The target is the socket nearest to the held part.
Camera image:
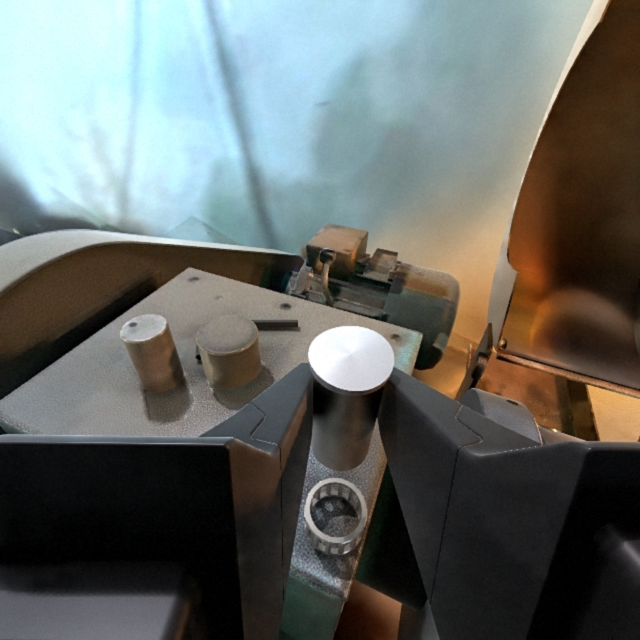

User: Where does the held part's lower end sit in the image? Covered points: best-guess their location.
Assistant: [339, 442]
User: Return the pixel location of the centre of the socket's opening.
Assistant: [335, 508]
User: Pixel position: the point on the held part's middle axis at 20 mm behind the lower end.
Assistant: [343, 410]
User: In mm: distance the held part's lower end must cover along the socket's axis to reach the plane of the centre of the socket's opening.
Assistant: 34.9 mm
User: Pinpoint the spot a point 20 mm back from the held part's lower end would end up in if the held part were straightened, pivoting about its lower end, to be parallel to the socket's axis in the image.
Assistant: [344, 407]
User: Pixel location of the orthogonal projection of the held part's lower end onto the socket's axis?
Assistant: [342, 462]
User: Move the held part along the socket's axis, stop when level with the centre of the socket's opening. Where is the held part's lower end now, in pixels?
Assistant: [333, 489]
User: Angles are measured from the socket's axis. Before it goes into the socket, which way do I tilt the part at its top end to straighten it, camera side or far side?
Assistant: Far side
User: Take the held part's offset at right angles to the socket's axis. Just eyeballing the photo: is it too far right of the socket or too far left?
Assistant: It's too far left.
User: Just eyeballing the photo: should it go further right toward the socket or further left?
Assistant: It should go further right.
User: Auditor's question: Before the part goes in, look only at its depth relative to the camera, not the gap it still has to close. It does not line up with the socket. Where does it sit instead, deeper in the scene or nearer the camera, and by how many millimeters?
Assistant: Deeper in the scene, 6.9 mm
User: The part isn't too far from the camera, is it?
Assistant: Yes, it is.
